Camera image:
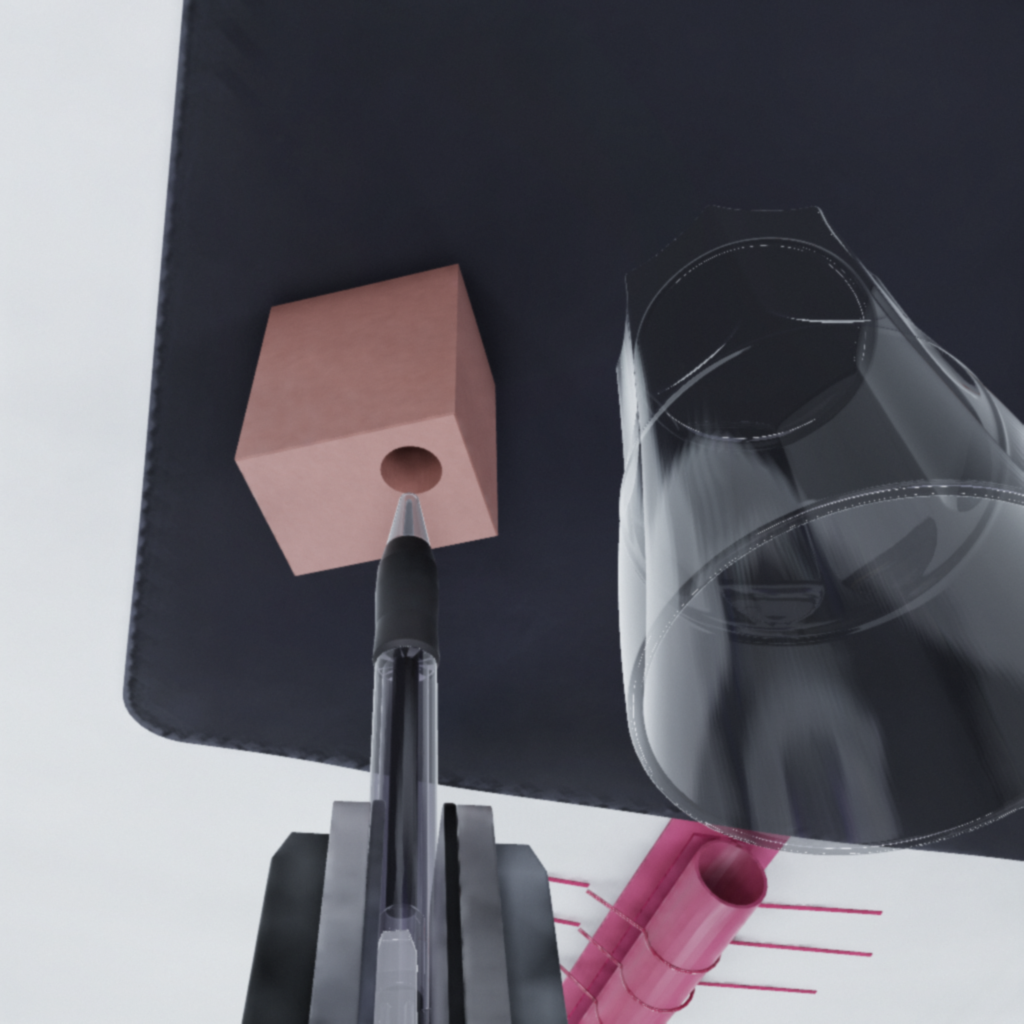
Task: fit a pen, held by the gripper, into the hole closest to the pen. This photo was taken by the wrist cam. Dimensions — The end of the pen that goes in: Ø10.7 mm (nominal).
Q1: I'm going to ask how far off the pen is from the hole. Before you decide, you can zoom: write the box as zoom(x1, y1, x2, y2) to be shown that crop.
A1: zoom(160, 350, 530, 720)
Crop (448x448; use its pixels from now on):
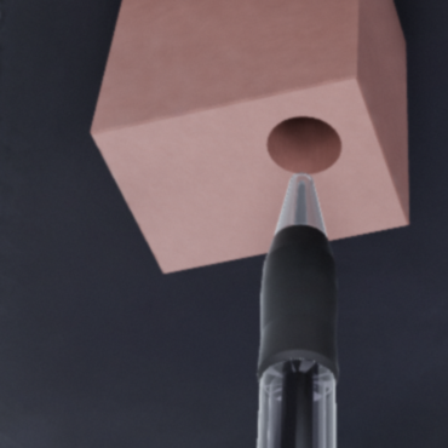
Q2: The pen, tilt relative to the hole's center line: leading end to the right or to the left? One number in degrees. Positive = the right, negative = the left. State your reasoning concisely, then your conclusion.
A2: Leading end at (301, 180)
30 mm back along its center line: (298, 328)
If it were straight, that would be at (292, 324)
The difference has a component of 6.8 px to the right
At about 7.42 px/mm, that's 6.8 / 7.42 = 0.9 mm
Its back end leans asin(0.9 / 30) = 2° that way, so its leading end points to the left
So: -2
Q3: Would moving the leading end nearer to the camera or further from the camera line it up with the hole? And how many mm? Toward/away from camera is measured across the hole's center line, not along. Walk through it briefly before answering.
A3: Leading end at (301, 180), hole at (304, 145)
Gap along the axis ≈ 14.6 mm
Pushed straight in, it lands at (305, 119)
Its miss has a component of 26.0 px nearer to the camera
Scale that way ≈ 4.89 px/mm
Offset = 26.0 / 4.89 = 5.3 mm
So: Further, 5.3 mm
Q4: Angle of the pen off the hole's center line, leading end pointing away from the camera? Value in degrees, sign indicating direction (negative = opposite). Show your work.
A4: Leading end at (301, 180)
30 mm back along its center line: (298, 328)
If it were straight, that would be at (292, 324)
The difference has a component of 3.6 px further from the camera
At about 5.11 px/mm, that's 3.6 / 5.11 = 0.7 mm
Its back end leans asin(0.7 / 30) = 1° that way, so its leading end points nearer to the camera
So: -1
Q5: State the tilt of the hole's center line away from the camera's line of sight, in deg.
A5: 39°
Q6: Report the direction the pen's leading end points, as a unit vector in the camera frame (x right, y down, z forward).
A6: [-0.05, -0.68, 0.73]
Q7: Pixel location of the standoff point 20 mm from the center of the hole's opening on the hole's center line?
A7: (298, 230)
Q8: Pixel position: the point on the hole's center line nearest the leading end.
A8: (300, 206)
